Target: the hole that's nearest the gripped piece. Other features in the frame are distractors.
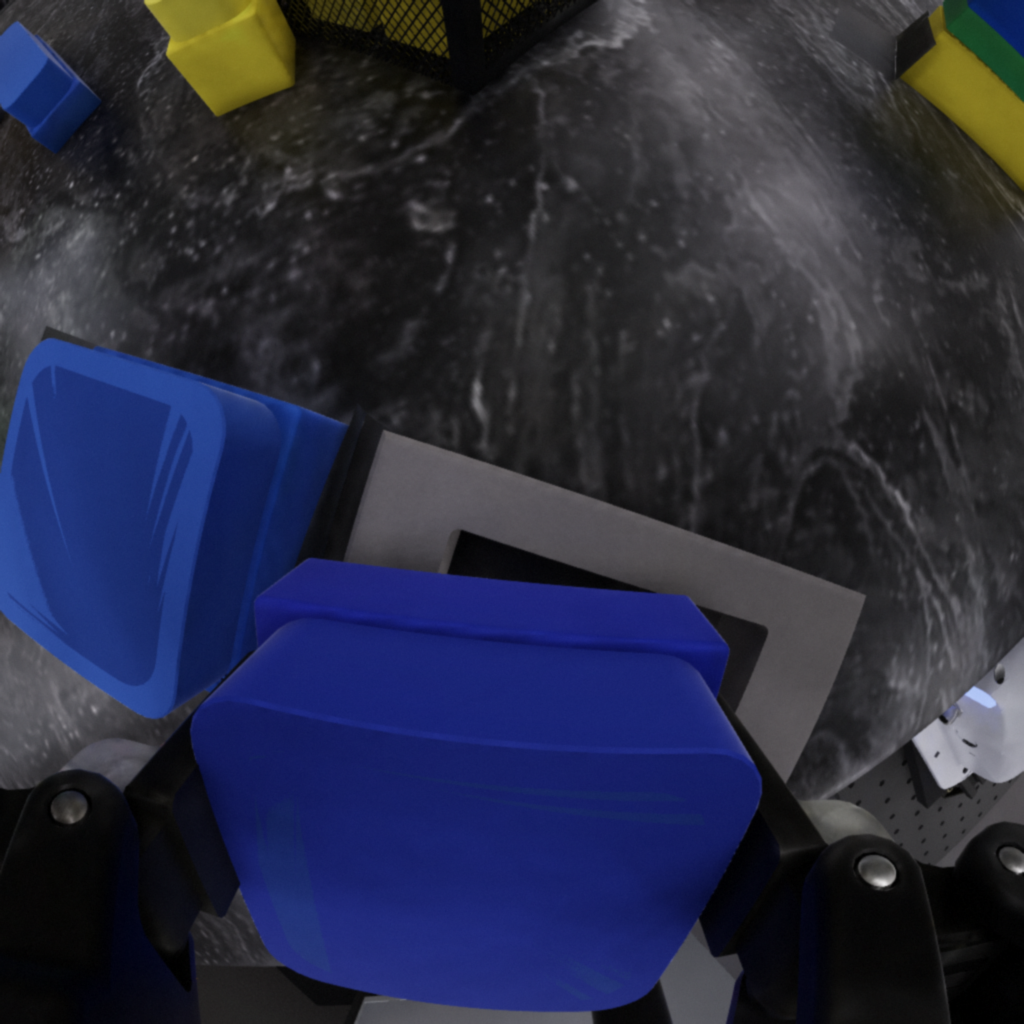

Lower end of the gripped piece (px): (481, 742)
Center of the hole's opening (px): (564, 738)
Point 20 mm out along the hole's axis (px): (576, 794)
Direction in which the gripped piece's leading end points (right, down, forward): [0.02, -0.20, 0.98]
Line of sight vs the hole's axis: 28.7 degrees
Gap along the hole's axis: 7 mm
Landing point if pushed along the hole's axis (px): (483, 726)
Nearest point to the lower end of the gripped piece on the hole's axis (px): (568, 754)
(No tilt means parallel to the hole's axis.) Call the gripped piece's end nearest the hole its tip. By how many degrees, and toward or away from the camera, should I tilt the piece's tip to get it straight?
9.1 degrees, away from the camera.
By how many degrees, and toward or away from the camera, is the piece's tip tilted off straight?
9.1 degrees, toward the camera.
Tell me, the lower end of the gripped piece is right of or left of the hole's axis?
Left
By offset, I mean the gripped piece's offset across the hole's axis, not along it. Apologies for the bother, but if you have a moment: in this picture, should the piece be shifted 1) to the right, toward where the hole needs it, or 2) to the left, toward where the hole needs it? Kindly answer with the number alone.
1
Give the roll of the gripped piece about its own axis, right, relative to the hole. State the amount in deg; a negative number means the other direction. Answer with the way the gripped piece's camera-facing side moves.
-12.7
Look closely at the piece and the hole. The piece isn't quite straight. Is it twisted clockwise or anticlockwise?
anticlockwise
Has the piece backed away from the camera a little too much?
No
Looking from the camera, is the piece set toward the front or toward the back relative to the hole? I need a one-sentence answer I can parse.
It is set toward the front.
